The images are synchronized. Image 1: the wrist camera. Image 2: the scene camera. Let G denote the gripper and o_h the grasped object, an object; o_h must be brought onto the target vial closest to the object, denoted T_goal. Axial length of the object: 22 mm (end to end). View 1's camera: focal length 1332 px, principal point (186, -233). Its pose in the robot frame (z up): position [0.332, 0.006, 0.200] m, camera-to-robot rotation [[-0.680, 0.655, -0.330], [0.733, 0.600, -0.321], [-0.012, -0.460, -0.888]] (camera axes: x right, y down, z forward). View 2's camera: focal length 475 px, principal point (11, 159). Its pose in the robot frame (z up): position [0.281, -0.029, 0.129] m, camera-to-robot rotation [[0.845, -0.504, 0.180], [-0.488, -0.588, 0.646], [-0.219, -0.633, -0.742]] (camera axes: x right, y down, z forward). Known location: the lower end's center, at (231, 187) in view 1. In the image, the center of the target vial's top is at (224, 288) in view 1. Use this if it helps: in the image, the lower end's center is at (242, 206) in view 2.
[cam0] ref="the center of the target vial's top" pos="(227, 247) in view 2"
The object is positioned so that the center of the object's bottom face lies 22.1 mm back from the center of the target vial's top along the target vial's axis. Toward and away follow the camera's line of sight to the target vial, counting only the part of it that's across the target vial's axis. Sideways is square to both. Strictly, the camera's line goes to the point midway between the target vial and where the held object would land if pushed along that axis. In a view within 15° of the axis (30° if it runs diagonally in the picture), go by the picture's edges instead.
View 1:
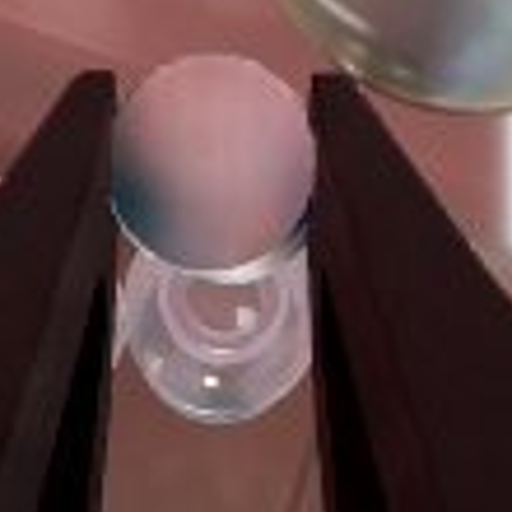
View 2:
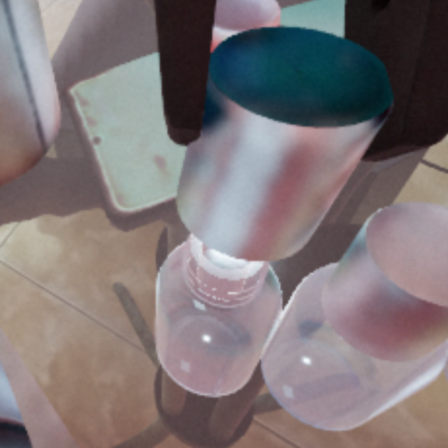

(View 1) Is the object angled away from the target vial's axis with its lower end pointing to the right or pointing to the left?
right
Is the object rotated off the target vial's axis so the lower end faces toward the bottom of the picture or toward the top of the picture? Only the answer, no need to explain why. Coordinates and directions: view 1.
up
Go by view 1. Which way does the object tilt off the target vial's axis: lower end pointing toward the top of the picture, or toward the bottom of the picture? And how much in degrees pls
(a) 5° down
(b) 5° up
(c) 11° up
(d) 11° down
b
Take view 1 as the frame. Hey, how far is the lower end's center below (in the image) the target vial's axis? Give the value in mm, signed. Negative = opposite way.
-6.4
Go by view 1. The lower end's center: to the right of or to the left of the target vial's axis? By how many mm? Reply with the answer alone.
right, 0.4 mm
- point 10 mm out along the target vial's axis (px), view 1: (225, 277)
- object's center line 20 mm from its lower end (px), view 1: (211, 162)
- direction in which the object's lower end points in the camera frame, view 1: [0.11, 0.38, 0.92]
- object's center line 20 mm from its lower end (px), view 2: (291, 84)
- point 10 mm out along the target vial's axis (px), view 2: (234, 216)
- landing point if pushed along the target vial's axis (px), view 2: (223, 281)
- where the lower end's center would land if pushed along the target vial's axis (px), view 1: (227, 224)
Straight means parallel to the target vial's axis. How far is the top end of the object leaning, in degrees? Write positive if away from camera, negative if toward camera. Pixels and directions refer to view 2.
+5°
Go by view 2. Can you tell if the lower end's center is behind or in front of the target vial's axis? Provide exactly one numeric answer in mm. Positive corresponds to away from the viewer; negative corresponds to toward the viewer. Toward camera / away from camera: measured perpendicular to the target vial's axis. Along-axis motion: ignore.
-6.4
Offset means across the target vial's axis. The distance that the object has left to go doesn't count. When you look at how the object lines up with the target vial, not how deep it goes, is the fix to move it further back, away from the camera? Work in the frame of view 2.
Yes
